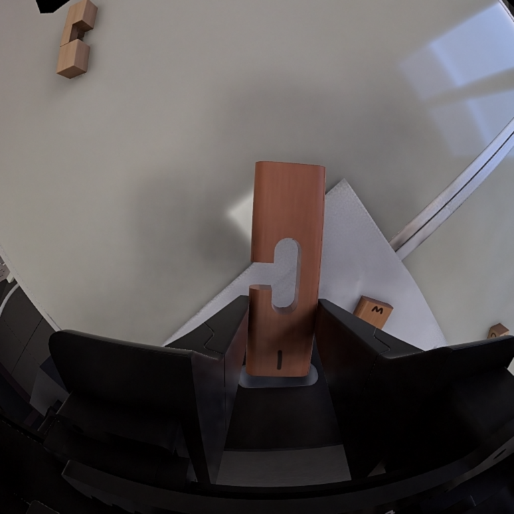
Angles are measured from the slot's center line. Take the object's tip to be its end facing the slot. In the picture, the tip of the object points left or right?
left
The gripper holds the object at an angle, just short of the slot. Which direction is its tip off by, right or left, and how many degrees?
Left, 4 degrees
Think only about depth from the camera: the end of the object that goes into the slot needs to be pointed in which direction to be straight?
Away from the camera
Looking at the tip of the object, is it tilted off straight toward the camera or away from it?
Toward
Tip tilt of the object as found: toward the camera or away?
As found, the tip is tilted 11° toward the camera.
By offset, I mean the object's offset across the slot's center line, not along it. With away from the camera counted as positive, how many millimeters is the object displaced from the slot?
-2 mm
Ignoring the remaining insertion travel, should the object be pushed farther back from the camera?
Yes.
